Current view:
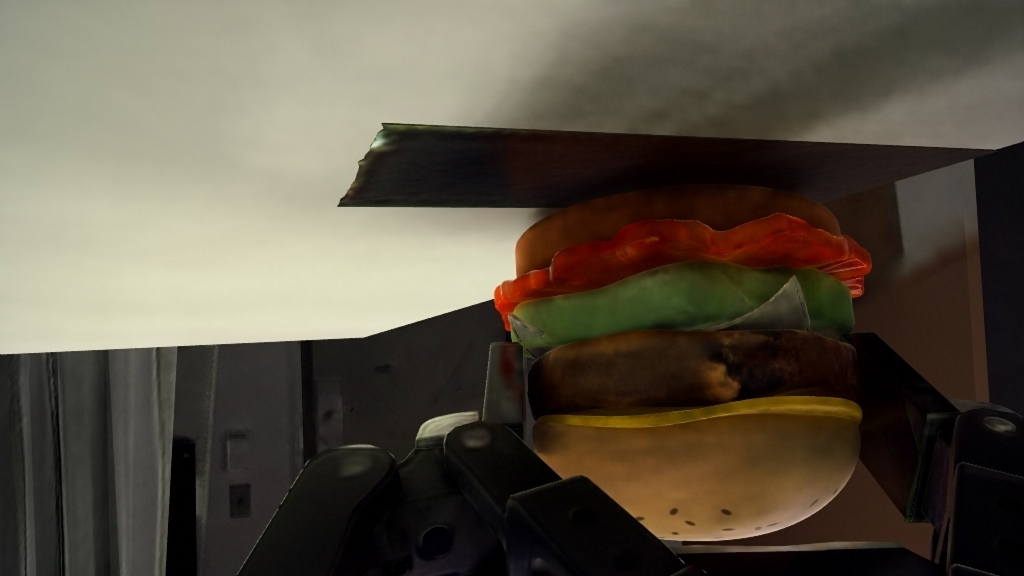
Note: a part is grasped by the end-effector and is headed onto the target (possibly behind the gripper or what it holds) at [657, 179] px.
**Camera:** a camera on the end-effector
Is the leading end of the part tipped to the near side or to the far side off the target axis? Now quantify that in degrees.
8° to the far side

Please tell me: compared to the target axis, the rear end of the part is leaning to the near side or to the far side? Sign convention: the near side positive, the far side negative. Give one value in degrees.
8

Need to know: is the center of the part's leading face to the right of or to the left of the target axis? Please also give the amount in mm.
0.6 mm right

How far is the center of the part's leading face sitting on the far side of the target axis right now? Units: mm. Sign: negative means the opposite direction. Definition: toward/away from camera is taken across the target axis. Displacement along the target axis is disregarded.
27.6

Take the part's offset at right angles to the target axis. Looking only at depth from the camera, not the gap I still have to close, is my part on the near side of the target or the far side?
It's on the far side.
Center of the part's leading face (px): [666, 237]
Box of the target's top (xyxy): [336, 123, 1000, 210]
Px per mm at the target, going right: 5.4
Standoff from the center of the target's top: 6.9 mm
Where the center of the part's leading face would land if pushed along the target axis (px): [663, 207]
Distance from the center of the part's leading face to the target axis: 27.6 mm
